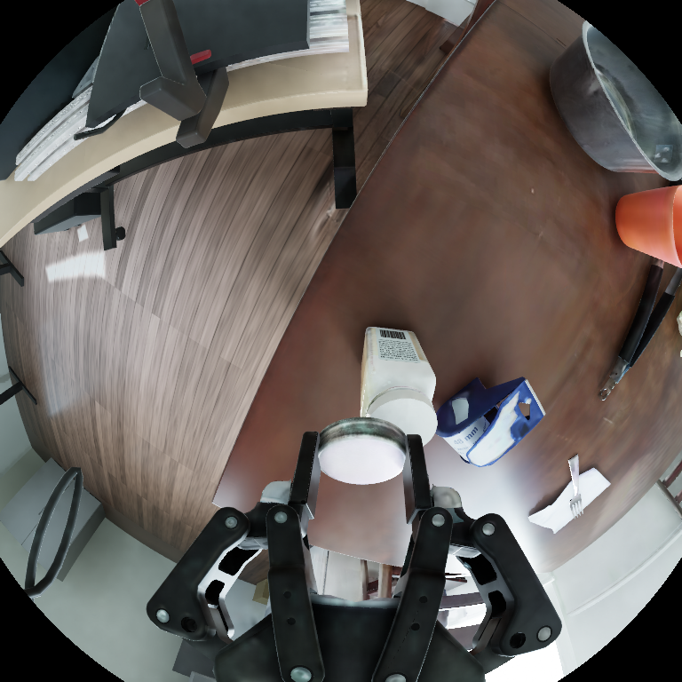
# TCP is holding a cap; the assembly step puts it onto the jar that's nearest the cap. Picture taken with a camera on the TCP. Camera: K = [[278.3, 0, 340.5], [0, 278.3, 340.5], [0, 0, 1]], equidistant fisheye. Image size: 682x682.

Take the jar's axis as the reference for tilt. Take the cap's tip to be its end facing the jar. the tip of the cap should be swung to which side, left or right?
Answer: left

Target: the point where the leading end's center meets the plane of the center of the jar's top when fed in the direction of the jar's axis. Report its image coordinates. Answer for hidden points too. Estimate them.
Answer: (362, 428)

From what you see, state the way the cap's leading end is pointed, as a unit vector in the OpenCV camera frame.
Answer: [0.08, -0.53, 0.84]

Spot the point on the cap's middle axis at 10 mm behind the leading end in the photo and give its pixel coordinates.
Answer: (361, 462)

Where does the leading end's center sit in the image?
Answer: (362, 446)

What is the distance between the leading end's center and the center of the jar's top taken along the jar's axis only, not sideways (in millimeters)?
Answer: 14 mm

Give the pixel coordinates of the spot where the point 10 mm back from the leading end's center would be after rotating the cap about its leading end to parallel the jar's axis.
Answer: (362, 460)

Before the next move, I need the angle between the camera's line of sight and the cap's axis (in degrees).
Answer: 53.9 degrees

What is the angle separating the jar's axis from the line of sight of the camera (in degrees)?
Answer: 40.1 degrees

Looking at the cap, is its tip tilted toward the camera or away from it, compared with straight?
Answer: toward

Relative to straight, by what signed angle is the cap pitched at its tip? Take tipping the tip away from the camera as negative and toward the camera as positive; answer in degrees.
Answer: +10.9°

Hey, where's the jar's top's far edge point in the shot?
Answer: (402, 454)

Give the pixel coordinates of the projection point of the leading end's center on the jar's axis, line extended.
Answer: (405, 445)

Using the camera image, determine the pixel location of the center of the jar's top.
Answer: (402, 428)

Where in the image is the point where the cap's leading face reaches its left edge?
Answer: (317, 447)
